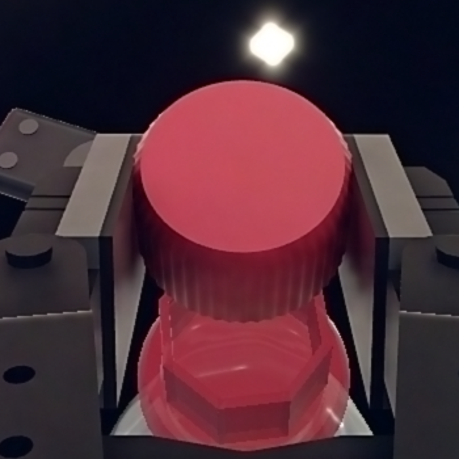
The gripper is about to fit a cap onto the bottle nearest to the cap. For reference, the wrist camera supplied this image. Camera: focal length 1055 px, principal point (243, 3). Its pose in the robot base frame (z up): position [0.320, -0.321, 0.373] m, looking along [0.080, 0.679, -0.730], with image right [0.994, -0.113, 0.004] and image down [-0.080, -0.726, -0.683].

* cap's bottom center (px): (242, 223)
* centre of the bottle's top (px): (244, 322)
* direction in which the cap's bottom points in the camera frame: [0.00, 0.67, 0.74]
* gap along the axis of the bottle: 5.4 mm
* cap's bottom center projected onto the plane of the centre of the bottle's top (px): (242, 243)
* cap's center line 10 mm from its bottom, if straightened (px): (242, 184)
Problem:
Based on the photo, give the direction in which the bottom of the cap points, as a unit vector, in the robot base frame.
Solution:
[0.00, 0.01, -1.00]
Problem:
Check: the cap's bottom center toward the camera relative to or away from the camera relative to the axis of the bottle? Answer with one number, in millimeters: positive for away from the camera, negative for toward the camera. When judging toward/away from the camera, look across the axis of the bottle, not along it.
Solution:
12.5
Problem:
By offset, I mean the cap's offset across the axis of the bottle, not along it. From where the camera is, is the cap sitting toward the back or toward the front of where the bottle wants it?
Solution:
back
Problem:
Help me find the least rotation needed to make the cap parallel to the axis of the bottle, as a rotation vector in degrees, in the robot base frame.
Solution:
[-1, 0, 0]
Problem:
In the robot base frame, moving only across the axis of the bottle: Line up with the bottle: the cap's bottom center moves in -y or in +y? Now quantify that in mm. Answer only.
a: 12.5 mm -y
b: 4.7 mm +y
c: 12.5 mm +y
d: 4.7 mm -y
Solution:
a
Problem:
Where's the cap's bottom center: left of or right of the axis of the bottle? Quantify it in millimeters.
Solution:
left, 0.3 mm
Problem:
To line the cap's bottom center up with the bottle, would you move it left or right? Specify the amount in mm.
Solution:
right, 0.3 mm
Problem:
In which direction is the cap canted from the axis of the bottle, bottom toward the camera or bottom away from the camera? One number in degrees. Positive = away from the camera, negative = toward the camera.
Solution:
1
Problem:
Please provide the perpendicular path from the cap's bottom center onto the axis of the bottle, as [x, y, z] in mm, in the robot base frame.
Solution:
[-1.2, -12.5, 0.0]
